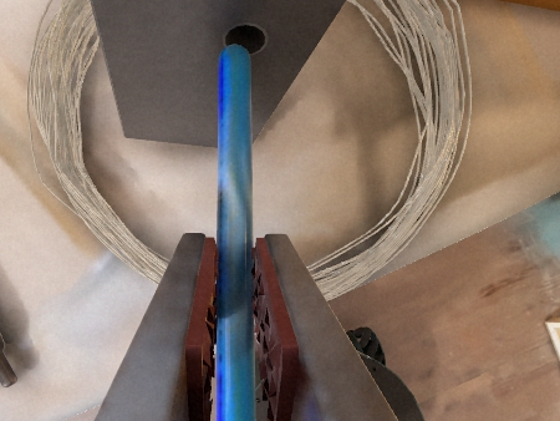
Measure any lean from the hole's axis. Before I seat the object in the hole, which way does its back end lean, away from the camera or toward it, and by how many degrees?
Toward the camera, by 8 degrees.

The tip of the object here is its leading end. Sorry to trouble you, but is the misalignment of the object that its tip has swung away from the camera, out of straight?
Yes

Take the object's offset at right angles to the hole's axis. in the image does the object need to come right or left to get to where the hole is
right

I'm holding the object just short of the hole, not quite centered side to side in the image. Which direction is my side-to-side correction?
Rightward.
